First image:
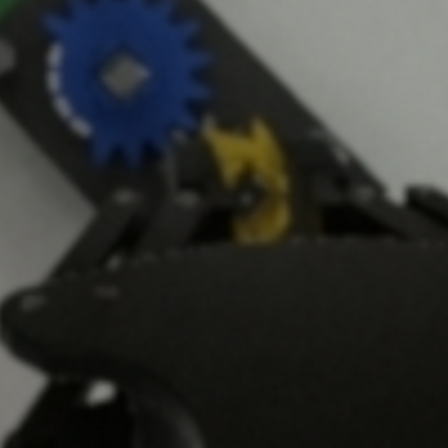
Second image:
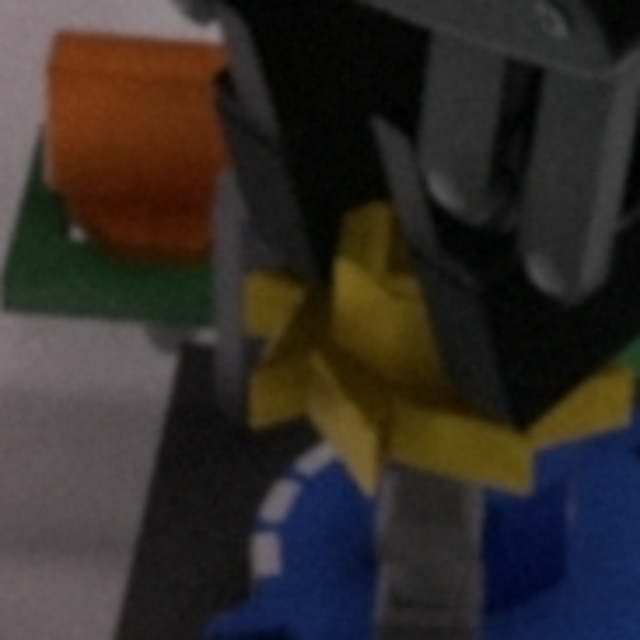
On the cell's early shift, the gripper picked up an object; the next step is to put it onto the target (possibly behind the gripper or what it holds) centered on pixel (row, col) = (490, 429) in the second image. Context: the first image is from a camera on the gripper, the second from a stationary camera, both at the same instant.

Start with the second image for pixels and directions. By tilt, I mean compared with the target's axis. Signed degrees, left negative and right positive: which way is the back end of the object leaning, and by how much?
+2°

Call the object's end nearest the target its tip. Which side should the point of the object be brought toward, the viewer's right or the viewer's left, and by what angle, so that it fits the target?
The viewer's right, 2°

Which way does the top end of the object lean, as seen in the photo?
Right

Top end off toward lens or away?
away

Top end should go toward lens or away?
toward

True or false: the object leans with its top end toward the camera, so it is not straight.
False
